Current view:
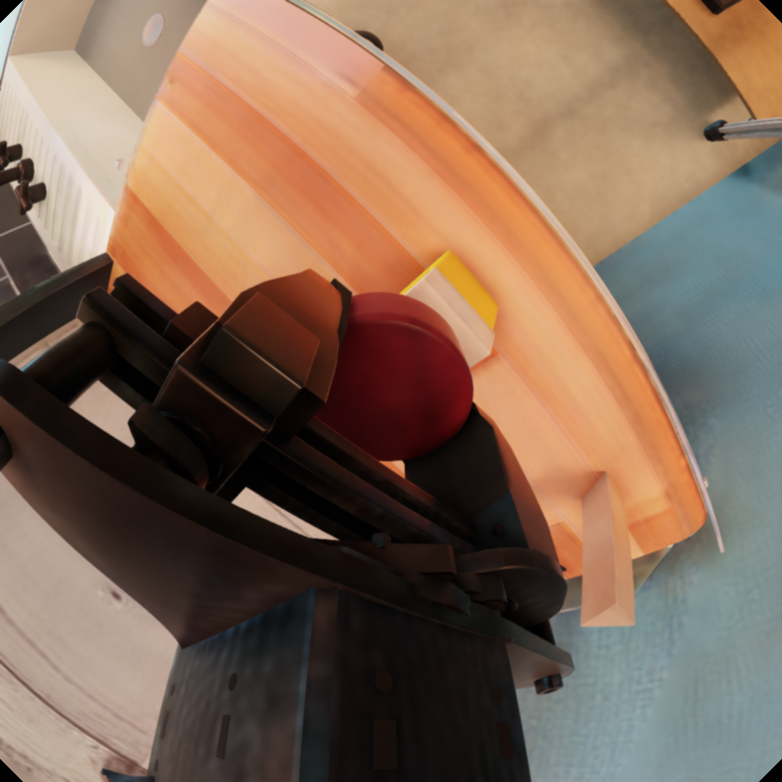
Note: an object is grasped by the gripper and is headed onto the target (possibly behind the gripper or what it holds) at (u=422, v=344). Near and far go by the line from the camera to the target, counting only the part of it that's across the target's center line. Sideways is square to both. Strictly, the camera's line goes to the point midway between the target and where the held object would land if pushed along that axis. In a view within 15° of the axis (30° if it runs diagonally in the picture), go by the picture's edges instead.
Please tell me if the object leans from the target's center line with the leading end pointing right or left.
Left
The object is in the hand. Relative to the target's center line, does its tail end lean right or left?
Right
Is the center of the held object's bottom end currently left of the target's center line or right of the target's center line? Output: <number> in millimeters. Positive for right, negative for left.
-6.3
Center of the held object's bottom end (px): (382, 364)
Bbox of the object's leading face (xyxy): [304, 290, 461, 424]
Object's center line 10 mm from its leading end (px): (379, 387)
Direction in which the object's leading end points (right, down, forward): [0.05, -0.58, 0.81]
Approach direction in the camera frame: [0.33, -0.54, 0.78]
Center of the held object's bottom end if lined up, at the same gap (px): (403, 377)
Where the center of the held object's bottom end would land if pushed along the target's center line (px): (404, 334)
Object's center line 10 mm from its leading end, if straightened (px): (367, 385)
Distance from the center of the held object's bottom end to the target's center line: 6.3 mm
